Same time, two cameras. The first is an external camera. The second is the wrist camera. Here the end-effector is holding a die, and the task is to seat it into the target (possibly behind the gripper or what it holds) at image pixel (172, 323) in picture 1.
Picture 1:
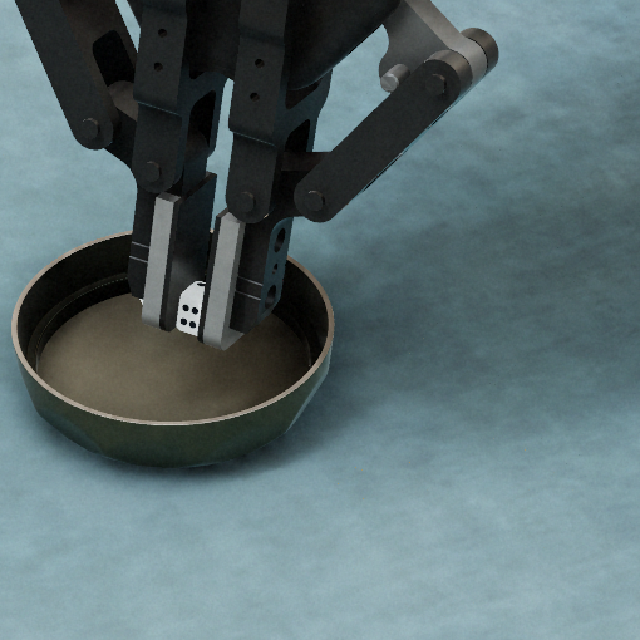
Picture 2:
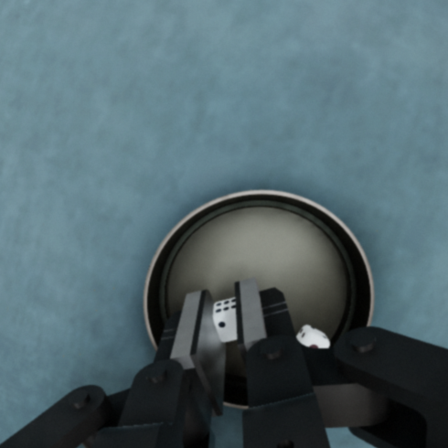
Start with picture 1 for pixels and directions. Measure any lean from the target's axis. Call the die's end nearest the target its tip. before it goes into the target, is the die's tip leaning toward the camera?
yes
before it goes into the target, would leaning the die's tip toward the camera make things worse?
yes
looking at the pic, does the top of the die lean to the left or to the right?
right
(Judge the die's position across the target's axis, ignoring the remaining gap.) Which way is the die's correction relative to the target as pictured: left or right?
Left
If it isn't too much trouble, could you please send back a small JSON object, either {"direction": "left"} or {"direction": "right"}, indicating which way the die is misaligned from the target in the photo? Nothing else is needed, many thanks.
{"direction": "right"}
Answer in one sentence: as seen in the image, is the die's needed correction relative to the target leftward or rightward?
Its needed correction is leftward.
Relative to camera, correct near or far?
Far
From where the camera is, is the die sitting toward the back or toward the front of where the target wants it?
front
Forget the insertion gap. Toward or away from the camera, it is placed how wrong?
Too much toward the camera
